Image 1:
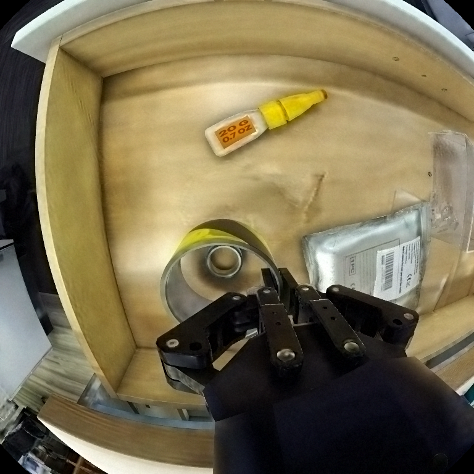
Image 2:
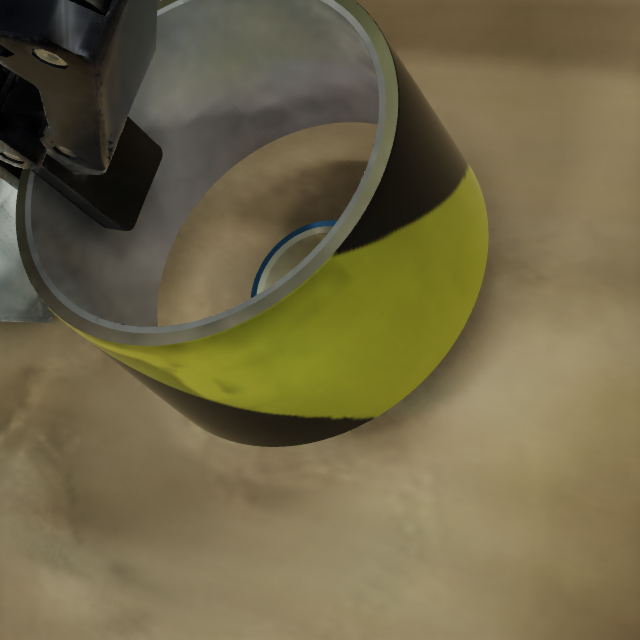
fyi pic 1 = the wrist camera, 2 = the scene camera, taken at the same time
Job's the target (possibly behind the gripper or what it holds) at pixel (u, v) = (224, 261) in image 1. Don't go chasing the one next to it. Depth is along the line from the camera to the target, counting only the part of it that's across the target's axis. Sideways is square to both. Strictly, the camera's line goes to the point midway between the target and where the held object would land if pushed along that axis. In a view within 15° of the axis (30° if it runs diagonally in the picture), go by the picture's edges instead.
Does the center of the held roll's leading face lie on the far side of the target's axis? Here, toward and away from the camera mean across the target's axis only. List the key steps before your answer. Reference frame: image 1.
Image 1: leading end at (223, 266), target at (224, 261)
Image 2: leading end at (307, 269), target at (315, 287)
Let g be the gap along the axis, d the offset away from image 1's camera, and s the offset to the right in image 1
s ≈ -0.2 mm
In image 1 it looks 3.9 mm out along the axis: 0.36 g + 0.93 d = 3.9
In image 2 it looks 4.1 mm out along the axis: 0.59 g + 0.28 d + 0.76 s = 4.1
Solving: g = 6.4 mm, d = 1.7 mm
Final answer: Yes
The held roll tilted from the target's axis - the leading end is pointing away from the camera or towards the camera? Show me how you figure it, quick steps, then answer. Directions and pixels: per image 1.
Leading end at (223, 266)
30 mm back along its center line: (222, 282)
If it were straight, that would be at (222, 280)
The difference has a component of 1.8 px away from the camera
At about 1.16 px/mm, that's 1.8 / 1.16 = 1.6 mm
Its tail end leans asin(1.6 / 30) = 3° that way, so its leading end points towards the camera
Final answer: Towards
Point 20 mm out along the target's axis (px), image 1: (223, 270)
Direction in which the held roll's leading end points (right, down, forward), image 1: [-0.03, -0.30, 0.95]
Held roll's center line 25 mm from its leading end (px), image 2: (258, 216)
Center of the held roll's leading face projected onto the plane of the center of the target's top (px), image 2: (319, 280)
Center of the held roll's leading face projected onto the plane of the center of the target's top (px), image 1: (223, 263)
